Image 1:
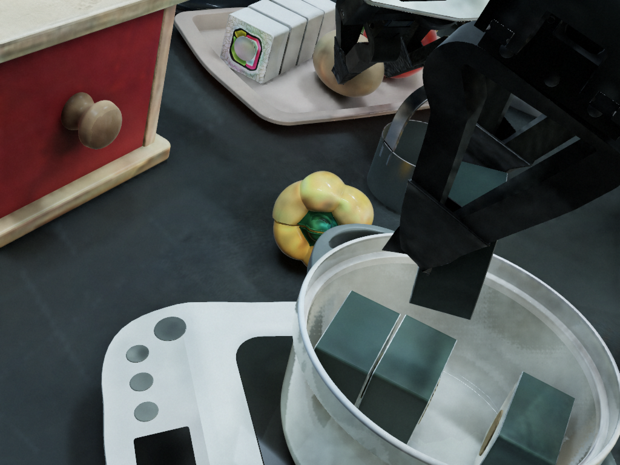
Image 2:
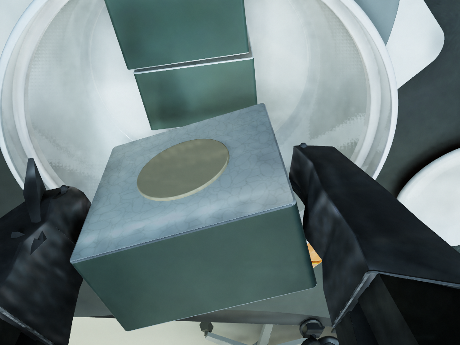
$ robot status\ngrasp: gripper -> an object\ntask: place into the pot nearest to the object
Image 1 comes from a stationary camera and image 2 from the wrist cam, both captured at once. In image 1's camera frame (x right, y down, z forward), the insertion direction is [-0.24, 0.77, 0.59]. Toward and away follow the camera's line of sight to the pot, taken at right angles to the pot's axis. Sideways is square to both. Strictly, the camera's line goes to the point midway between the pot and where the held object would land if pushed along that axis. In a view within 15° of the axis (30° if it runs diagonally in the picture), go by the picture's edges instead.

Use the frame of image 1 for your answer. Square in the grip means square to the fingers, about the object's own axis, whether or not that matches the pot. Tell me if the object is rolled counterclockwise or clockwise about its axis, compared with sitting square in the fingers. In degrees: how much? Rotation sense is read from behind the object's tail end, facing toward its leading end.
Counterclockwise, 13°
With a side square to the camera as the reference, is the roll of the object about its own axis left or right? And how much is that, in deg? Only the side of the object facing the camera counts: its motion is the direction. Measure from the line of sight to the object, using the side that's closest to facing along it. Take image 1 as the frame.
Right, 3°
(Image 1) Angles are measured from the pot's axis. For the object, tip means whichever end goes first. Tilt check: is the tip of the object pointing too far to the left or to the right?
right
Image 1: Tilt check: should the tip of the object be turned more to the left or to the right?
left
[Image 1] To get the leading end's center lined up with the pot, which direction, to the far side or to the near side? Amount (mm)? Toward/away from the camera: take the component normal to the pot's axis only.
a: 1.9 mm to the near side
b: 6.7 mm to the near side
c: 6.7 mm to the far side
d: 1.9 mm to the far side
a
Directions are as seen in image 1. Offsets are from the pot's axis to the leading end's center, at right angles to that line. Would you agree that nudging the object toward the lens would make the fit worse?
No
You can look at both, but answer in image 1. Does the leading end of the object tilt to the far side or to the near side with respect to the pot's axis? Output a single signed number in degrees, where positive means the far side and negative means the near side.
-1
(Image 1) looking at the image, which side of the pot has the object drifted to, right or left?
left
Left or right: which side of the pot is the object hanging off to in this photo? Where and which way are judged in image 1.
left
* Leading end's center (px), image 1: (445, 280)
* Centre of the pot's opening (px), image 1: (462, 341)
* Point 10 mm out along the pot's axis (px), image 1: (472, 320)
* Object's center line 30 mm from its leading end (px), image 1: (468, 205)
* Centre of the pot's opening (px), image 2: (203, 156)
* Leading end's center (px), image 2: (201, 159)
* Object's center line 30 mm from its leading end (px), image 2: (200, 250)
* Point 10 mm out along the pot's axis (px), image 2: (203, 178)
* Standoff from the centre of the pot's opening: 18.8 mm
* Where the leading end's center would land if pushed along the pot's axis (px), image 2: (201, 118)
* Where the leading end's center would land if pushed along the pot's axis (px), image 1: (427, 320)
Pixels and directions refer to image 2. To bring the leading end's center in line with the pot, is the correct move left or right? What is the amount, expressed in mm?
Right, 0.6 mm
